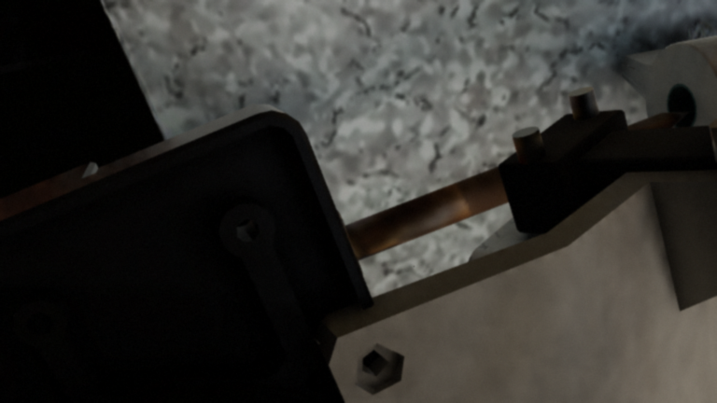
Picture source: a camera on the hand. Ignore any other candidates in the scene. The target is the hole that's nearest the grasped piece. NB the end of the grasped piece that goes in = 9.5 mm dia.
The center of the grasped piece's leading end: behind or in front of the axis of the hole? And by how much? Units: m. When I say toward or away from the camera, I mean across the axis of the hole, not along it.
In front, 0.0052 m
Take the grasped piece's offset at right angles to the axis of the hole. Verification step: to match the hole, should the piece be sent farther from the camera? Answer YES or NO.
YES
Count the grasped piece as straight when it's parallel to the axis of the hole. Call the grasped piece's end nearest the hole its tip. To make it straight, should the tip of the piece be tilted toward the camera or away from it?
The tip should be tilted 3.5° away from the camera.
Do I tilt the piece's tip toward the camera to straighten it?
No.
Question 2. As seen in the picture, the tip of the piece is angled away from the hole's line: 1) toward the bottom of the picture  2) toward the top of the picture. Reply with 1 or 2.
2
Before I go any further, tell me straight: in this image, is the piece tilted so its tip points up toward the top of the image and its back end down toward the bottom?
Yes
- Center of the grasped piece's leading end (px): (689, 112)
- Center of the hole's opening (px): (681, 107)
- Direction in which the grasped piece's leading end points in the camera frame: [0.93, -0.36, 0.04]
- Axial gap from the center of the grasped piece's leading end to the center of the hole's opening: 0.0013 m
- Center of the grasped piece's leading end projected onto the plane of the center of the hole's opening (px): (694, 111)
